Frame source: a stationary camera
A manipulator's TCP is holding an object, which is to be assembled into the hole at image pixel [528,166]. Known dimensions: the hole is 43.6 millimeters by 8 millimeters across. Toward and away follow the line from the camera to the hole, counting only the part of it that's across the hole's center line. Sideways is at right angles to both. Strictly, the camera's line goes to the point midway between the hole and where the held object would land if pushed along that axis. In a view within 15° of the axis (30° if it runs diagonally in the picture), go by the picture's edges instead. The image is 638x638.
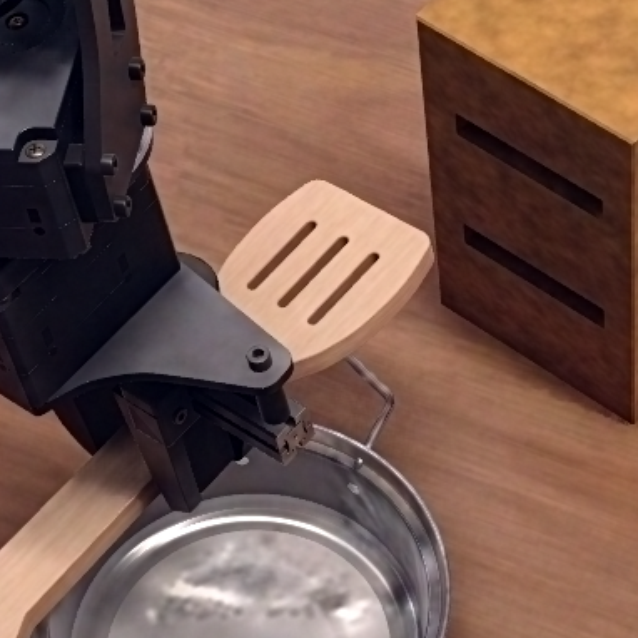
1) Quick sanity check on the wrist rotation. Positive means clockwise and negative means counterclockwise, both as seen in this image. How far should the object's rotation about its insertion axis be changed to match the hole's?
7°
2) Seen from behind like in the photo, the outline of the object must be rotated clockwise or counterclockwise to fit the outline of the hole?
clockwise
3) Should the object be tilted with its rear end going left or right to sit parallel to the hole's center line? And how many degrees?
left, 1°
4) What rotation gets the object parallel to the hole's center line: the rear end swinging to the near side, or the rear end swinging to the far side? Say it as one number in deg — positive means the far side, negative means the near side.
-1
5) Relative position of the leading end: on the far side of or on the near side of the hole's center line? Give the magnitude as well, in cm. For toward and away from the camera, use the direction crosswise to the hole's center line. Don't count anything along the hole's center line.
far side, 2.51 cm
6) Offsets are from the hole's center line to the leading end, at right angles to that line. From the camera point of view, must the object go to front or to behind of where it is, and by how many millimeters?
To front, 25.1 mm
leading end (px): (378, 214)
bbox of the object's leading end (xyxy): [318, 175, 438, 255]
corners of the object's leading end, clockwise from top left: (318, 175), (433, 236), (438, 255), (324, 193)
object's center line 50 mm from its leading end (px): (241, 356)
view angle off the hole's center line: 62°
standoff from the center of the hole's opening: 2.43 cm
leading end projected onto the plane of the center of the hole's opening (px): (442, 150)
